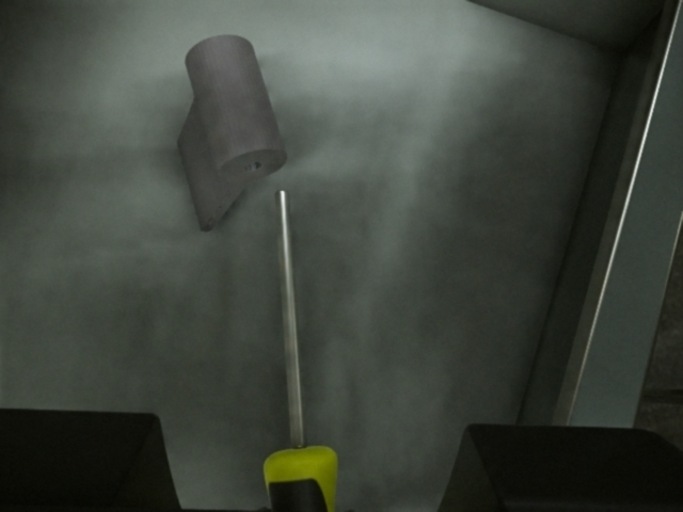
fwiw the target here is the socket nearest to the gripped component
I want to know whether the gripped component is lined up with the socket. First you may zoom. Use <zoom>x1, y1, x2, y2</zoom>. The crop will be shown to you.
<zoom>210, 120, 340, 250</zoom>
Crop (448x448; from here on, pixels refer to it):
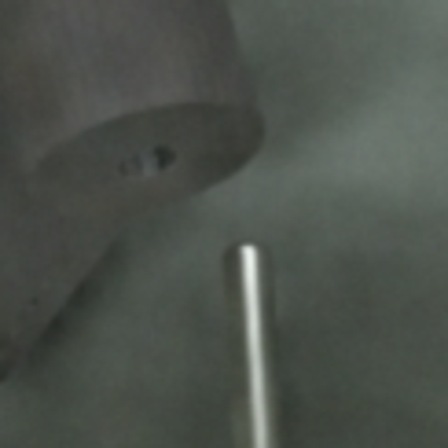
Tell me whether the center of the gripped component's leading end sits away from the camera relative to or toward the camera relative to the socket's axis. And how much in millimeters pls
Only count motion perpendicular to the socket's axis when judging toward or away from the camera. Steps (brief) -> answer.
Leading end at (246, 247), socket at (147, 162)
Gap along the axis ≈ 7.1 mm
Pushed straight in, it lands at (225, 179)
Its miss has a component of 37.2 px away from the camera
Scale that way ≈ 4.28 px/mm
Offset = 37.2 / 4.28 = 8.7 mm
Answer: away, 8.7 mm
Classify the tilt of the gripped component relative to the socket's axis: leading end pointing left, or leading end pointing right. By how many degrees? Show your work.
Leading end at (246, 247)
10 mm back along its center line: (254, 348)
If it were straight, that would be at (276, 346)
The difference has a component of 22.4 px left
At about 10.9 px/mm, that's 22.4 / 10.9 = 2.1 mm
Its back end leans asin(2.1 / 10) = 12° that way, so its leading end points right
Answer: right, 12°
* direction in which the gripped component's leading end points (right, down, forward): [-0.10, -0.96, 0.28]
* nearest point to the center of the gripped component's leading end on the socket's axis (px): (168, 235)
